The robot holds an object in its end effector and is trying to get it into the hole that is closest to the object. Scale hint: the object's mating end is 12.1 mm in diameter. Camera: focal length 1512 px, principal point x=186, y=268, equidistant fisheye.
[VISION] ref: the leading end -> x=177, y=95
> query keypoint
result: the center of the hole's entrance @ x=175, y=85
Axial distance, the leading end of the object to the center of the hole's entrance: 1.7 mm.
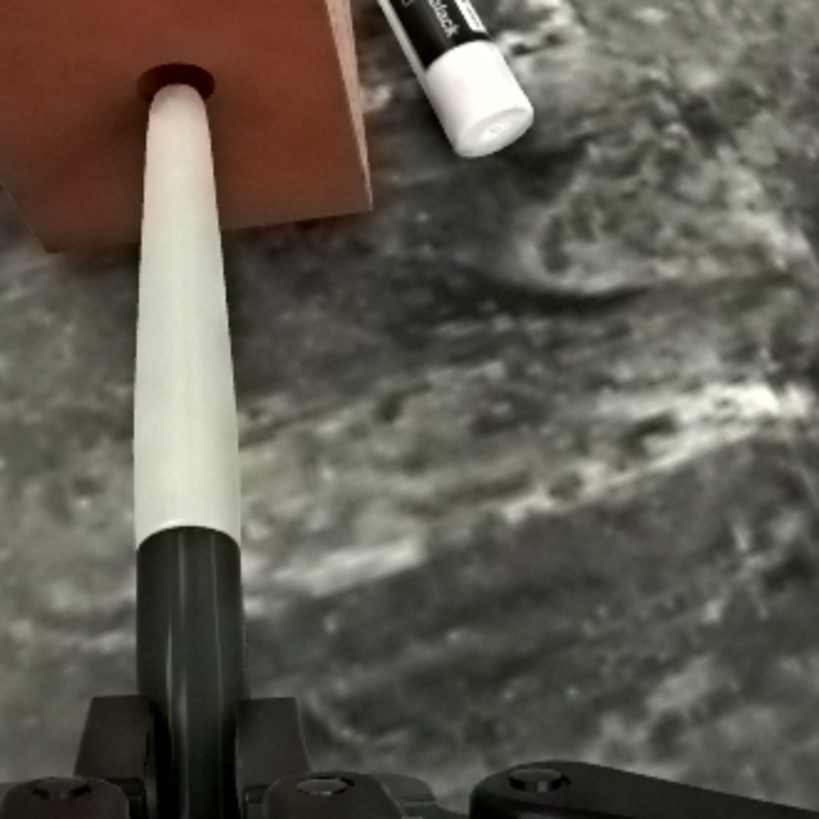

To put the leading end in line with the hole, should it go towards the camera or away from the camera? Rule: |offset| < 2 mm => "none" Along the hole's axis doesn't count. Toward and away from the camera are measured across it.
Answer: none

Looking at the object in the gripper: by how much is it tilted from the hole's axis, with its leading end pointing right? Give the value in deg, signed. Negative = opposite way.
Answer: +1

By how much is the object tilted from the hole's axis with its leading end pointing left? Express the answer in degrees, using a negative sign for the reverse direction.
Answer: -1

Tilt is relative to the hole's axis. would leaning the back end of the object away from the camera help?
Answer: yes

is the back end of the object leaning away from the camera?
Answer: no

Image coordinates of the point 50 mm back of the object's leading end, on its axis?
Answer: x=182, y=328

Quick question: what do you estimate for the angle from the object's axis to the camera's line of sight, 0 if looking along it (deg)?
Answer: 42°

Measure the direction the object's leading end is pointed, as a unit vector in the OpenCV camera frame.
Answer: [-0.02, -0.75, 0.66]

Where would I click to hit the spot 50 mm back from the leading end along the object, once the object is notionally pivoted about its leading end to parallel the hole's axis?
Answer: x=188, y=371

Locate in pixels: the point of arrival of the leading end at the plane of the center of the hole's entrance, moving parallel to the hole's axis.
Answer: x=177, y=86
